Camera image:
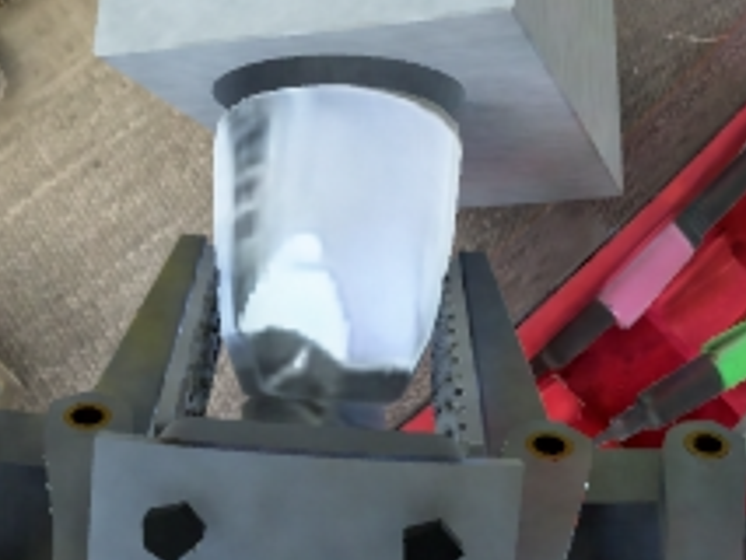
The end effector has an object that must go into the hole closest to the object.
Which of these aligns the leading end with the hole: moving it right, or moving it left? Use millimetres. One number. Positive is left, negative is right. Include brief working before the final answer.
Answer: Leading end at [337, 120], hole at [337, 96]
Gap along the axis ≈ 2.9 mm
Pushed straight in, it lands at [338, 104]
Its miss has a component of 1.2 px right
Scale that way ≈ 5.67 px/mm
Offset = 1.2 / 5.67 = 0.2 mm
Answer: 0.2
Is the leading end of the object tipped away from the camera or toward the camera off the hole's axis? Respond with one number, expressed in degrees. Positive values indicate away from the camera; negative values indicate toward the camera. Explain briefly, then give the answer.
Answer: If it were straight, the object would be seen about 72° from end-on
It's seen about 72° from end-on
Its rear end leans 72 - 72 = 0°
Answer: 0
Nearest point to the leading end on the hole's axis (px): [336, 112]
